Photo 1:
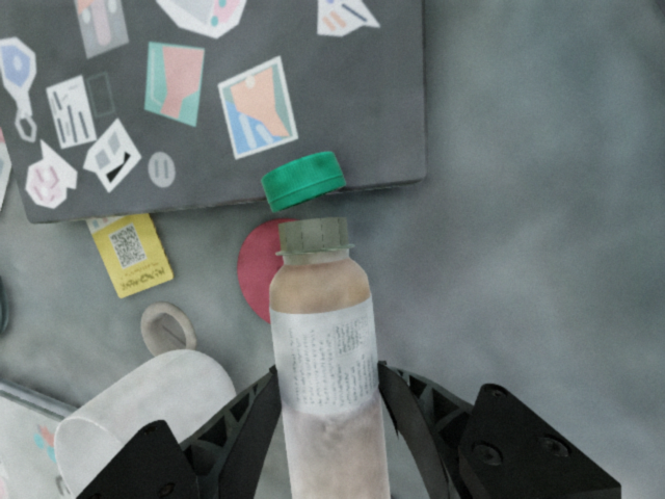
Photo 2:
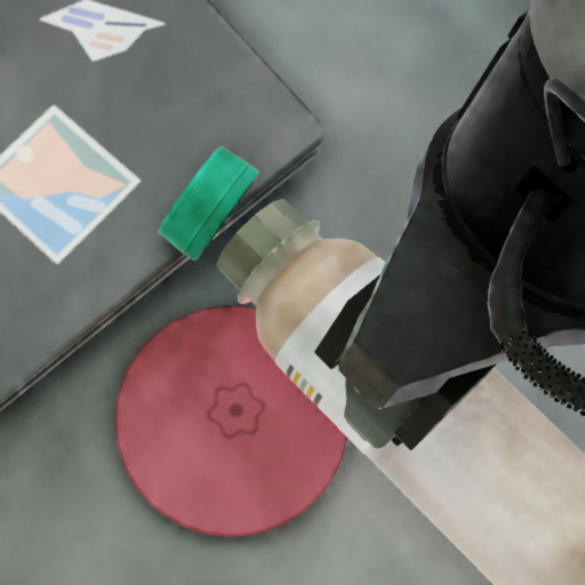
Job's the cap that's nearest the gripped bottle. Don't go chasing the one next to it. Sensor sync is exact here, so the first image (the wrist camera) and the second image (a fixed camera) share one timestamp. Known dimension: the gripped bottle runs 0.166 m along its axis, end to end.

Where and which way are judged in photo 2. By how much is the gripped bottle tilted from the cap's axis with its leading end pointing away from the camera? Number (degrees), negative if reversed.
15
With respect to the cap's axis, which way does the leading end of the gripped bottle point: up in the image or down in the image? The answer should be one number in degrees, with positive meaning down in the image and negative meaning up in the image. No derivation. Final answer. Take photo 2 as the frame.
-8
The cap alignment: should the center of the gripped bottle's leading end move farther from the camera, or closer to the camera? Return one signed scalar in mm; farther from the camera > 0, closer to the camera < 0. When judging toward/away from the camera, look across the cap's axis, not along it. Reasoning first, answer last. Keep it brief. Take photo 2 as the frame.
Photo 2: leading end at [251, 234], cap at [227, 216]
Photo 1: leading end at [312, 220], cap at [310, 199]
Let g be the gap along the axis, d the offset away from photo 2's camera, and s the offset downward in photo 2
s ≈ 0.0 mm
In photo 2 it looks 10.7 mm out along the axis: 1.0 g + 0.02 d = 10.7
In photo 1 it looks -2.7 mm across the axis (right is positive): 0.59 d - 0.81 s = -2.7
Solving: g = 10.8 mm, d = -4.6 mm
So: 4.6
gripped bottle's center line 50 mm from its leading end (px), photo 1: [323, 315]
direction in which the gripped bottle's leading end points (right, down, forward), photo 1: [-0.10, -0.99, -0.07]
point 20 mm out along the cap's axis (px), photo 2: [271, 249]
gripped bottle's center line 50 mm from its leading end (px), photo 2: [349, 330]
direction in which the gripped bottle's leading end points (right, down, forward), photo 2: [-0.70, -0.69, 0.18]
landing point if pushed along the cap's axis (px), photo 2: [227, 216]
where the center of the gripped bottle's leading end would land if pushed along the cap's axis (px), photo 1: [304, 201]
